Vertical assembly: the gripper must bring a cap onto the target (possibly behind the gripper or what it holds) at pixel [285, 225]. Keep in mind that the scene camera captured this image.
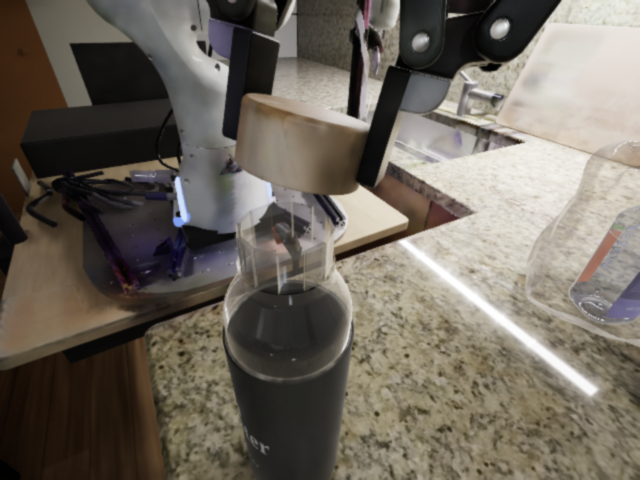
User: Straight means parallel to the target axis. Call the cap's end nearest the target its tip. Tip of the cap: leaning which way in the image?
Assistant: Left

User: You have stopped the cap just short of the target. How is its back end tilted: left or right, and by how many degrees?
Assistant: Right, 13°

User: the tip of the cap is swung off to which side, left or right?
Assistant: left

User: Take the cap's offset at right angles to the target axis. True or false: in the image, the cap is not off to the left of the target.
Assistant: True

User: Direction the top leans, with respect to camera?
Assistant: Away from the camera.

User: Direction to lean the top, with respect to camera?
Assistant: Toward the camera.

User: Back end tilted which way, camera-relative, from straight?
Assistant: Away from the camera.
